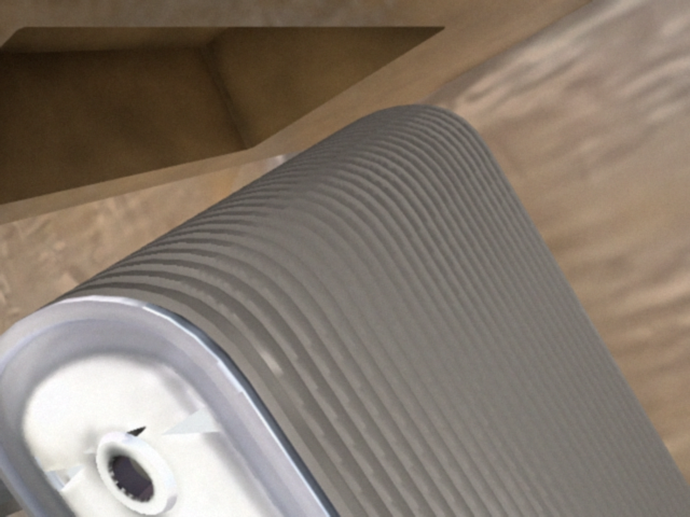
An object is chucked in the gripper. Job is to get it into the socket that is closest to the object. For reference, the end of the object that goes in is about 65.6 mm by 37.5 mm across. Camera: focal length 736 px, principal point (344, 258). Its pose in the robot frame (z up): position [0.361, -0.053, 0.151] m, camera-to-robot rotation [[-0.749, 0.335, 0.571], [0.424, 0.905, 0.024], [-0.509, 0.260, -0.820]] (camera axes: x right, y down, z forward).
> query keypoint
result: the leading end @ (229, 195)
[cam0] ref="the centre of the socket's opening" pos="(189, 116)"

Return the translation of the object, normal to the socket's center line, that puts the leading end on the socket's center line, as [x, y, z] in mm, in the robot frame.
[-1.6, 0.0, 2.3]
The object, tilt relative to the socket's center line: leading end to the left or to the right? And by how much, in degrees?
Left, 8°
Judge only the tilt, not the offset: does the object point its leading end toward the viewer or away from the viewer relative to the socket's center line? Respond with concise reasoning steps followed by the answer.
If it were straight, the object would be seen about 83° from end-on
It's seen about 89° from end-on
Its tail end leans 89 - 83 = 6° away from the viewer, so its leading end points toward the viewer
Answer: Toward
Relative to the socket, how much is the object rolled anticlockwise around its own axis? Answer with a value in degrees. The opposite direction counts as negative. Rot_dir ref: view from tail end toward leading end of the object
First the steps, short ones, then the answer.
Across its leading end, its midline runs from (184, 224) to (280, 161)
Matched to the socket, that would run from (183, 225) to (280, 161)
So it's rolled about 1° anticlockwise
Answer: 1
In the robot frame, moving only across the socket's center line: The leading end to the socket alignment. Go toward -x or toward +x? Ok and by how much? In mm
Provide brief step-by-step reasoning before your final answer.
Move to the right ≈ -0.3 mm, along [-0.75, 0.00, -0.66]
Move away from the viewer ≈ -2.8 mm, along [0.66, 0.00, -0.75]
x: -0.3 × -0.75 + -2.8 × 0.66 = -1.6 mm
Answer: -x, 1.6 mm
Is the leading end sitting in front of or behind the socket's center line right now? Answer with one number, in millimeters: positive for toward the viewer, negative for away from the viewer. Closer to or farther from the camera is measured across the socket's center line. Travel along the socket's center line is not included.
-2.8
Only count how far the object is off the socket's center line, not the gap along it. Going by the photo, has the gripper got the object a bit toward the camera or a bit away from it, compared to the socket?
A bit away from the camera, 2.8 mm.
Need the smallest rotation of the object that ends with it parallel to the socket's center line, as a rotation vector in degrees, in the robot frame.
[9, 0, -2]
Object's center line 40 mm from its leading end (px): (400, 458)
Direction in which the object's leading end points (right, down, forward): [-0.53, -0.84, -0.13]
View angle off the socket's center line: 77°
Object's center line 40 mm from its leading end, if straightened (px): (368, 490)
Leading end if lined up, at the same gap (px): (225, 193)
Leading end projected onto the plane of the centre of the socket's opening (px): (194, 119)
